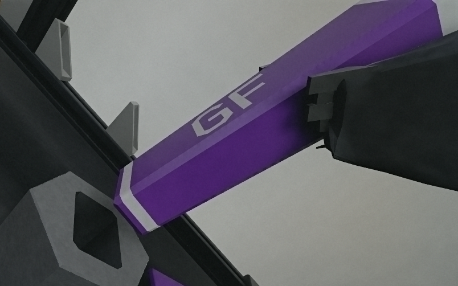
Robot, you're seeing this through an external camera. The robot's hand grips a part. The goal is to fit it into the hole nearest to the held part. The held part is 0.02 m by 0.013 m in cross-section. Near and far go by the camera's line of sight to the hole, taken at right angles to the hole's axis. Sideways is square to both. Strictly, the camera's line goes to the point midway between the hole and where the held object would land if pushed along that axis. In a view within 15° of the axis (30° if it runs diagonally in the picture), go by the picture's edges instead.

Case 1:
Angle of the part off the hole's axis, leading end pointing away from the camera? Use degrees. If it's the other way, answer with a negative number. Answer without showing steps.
-4

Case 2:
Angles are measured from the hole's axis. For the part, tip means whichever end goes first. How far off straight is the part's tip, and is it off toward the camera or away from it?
4°, toward the camera

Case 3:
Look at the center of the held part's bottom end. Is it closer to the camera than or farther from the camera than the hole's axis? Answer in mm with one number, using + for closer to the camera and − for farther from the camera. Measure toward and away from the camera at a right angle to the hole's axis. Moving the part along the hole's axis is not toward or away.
0

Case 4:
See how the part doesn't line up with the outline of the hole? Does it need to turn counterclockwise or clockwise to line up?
counterclockwise

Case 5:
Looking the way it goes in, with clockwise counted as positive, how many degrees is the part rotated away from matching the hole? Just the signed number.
+13

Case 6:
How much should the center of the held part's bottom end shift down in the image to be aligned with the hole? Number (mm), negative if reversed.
0

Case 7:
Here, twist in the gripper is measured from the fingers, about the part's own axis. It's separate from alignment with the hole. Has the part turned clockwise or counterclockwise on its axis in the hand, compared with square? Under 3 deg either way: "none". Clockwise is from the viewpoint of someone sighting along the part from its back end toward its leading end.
none

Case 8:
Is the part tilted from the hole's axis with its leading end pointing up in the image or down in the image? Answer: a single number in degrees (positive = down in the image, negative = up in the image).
-9

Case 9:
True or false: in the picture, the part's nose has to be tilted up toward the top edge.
False

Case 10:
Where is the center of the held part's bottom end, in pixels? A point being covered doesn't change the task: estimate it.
(127, 202)

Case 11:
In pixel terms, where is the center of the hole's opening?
(97, 227)

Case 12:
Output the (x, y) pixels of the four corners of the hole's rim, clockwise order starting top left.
(75, 188), (116, 214), (122, 272), (72, 245)

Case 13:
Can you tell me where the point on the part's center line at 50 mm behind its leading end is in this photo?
(340, 69)

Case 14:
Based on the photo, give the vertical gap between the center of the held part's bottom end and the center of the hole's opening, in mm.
12 mm

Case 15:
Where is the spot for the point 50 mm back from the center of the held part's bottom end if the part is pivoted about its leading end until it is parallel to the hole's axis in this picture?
(323, 33)

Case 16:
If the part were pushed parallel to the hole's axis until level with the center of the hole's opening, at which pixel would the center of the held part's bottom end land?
(98, 228)

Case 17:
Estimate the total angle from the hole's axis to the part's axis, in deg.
9 deg
